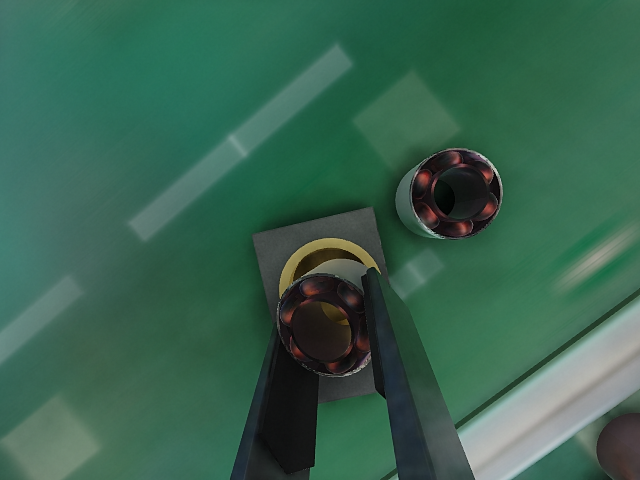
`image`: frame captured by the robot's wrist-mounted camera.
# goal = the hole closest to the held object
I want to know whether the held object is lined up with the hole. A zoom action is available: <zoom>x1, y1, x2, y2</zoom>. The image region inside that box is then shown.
<zoom>240, 200, 430, 390</zoom>
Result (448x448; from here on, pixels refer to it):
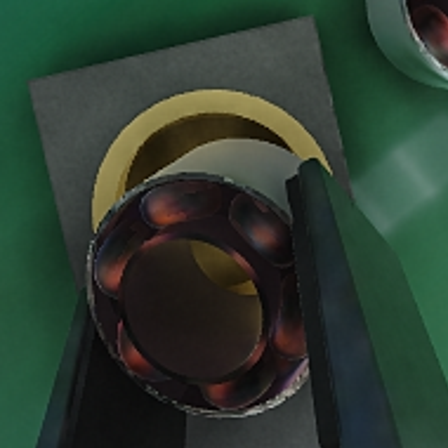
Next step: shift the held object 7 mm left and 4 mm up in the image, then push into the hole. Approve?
Not yet. Swing the held object's back end 16° right and 5° up in the image, pivoting on its leading end. Then make that move, and push it straight in.
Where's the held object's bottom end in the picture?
(244, 238)
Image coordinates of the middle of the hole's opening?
(214, 212)
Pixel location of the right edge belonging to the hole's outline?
(315, 213)
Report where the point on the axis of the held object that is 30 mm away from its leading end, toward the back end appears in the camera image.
(203, 293)
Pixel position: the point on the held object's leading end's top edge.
(242, 137)
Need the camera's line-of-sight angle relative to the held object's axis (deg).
24°
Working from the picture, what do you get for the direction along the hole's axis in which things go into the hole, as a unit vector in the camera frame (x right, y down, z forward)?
[0.04, -0.04, 1.00]
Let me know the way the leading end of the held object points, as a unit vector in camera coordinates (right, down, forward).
[0.32, -0.13, 0.94]
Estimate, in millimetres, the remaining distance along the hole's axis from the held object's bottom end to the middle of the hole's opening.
Can't tell exactly when looking along the axis: about 2 to 19 mm. A side view would settle it.
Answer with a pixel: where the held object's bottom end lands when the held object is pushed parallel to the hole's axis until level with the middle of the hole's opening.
(243, 230)
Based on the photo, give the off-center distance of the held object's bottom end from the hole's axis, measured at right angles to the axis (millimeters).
8 mm
